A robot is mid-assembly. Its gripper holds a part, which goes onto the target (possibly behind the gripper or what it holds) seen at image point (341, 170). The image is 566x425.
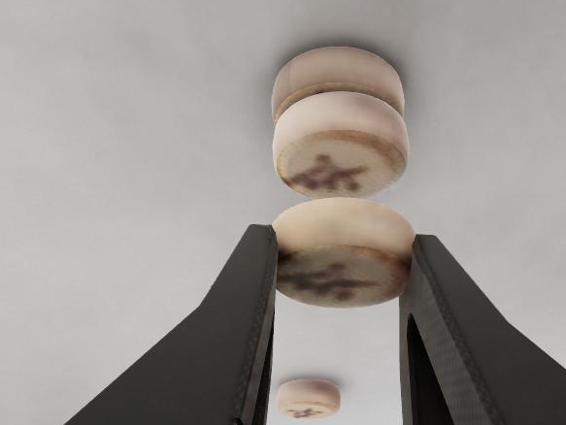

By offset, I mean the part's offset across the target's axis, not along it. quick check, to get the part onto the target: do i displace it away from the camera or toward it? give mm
away from the camera, 3.8 mm
